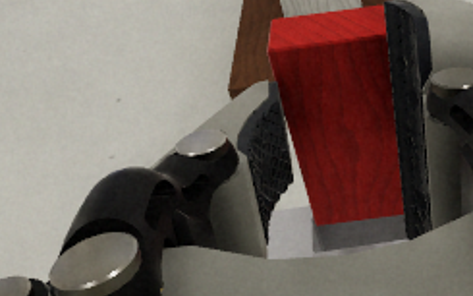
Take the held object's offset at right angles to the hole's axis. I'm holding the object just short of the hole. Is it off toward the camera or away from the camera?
It's off toward the camera.
